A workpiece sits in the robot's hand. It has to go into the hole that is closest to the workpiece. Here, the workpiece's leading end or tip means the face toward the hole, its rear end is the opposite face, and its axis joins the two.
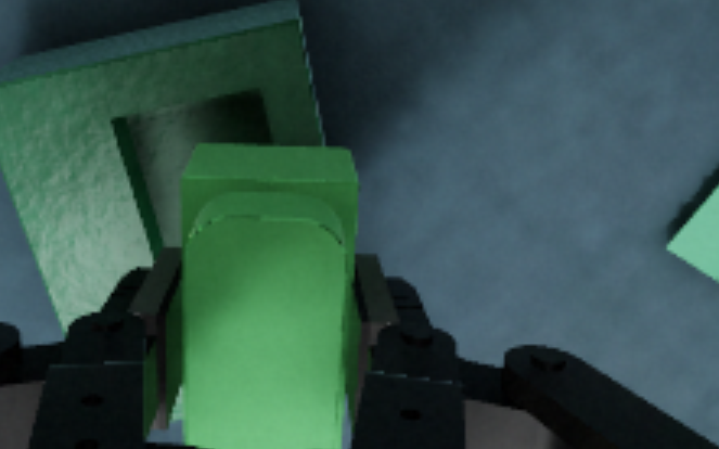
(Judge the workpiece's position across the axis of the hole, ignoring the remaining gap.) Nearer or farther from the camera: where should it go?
nearer
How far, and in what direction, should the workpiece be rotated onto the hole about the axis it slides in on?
14 degrees counterclockwise
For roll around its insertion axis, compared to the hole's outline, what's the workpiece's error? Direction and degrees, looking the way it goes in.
Clockwise 14°
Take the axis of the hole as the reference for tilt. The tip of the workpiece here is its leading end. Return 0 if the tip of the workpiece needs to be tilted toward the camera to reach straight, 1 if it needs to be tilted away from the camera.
0
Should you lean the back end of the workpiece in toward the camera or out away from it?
away
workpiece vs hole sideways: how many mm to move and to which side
12.6 mm, left
